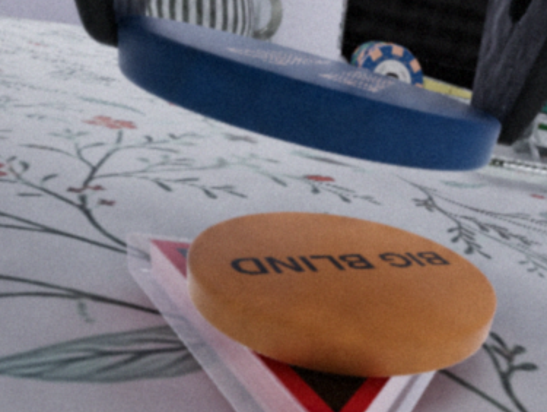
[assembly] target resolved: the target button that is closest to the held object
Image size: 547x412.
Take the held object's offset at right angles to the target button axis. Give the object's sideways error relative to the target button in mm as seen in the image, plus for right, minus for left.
-8 mm

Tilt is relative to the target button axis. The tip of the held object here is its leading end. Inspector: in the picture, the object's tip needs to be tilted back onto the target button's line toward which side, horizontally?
Right

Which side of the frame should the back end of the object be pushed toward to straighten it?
Left

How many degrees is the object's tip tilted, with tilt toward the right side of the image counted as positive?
-4°
